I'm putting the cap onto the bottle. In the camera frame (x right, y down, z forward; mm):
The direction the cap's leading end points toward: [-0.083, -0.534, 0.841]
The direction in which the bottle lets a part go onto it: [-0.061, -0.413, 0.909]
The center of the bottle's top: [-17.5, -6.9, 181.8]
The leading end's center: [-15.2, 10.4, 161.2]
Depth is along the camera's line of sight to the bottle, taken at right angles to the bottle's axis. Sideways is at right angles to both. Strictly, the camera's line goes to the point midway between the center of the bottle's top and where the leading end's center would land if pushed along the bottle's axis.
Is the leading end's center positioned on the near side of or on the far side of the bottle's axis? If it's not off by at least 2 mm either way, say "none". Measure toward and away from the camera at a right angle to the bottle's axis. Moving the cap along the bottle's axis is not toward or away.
far side

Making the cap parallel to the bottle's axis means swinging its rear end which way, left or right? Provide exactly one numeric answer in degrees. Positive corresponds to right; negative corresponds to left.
-2.1

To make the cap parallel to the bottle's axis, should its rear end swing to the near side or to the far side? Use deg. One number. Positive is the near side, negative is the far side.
7.8

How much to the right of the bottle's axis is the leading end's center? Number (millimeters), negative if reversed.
1.4
